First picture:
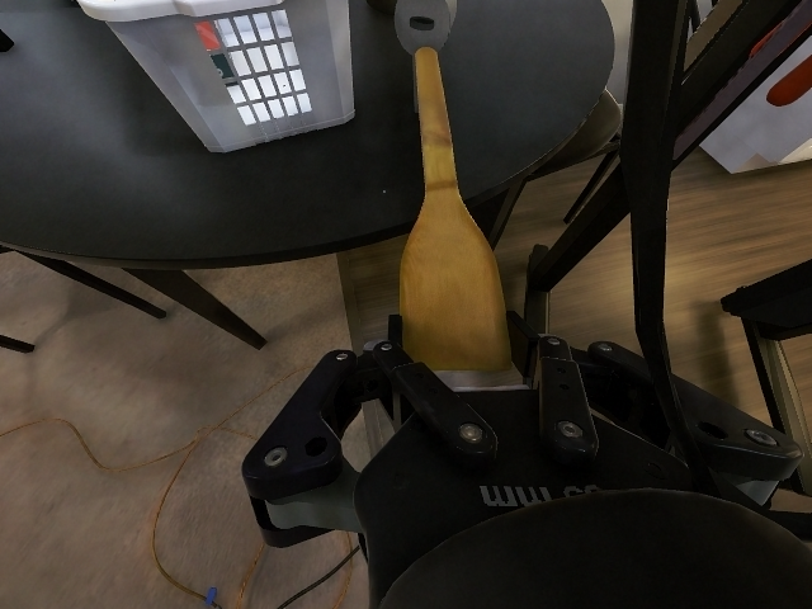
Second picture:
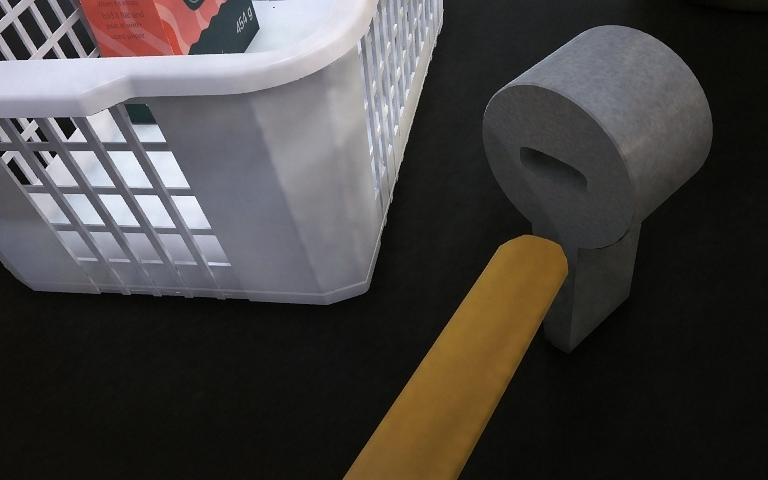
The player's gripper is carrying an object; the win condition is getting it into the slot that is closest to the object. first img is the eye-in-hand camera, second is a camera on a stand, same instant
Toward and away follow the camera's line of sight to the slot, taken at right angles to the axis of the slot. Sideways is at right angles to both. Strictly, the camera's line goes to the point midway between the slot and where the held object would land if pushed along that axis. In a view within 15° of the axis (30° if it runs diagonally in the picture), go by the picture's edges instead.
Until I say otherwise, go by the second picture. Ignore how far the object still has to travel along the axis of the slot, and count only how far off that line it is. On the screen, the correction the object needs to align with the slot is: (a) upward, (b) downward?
(a) upward
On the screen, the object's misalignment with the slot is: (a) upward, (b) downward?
(b) downward
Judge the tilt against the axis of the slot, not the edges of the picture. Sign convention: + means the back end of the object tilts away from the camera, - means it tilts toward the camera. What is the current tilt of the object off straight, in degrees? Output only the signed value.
-7
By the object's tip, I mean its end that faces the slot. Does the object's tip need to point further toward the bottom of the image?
Yes
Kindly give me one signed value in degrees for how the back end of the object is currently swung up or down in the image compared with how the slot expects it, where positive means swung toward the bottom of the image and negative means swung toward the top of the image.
+15°
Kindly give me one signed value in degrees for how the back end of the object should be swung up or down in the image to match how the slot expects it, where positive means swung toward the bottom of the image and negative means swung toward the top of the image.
-15°
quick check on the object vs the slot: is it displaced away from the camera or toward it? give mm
away from the camera, 6.9 mm
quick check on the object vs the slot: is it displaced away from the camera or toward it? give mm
away from the camera, 6.9 mm
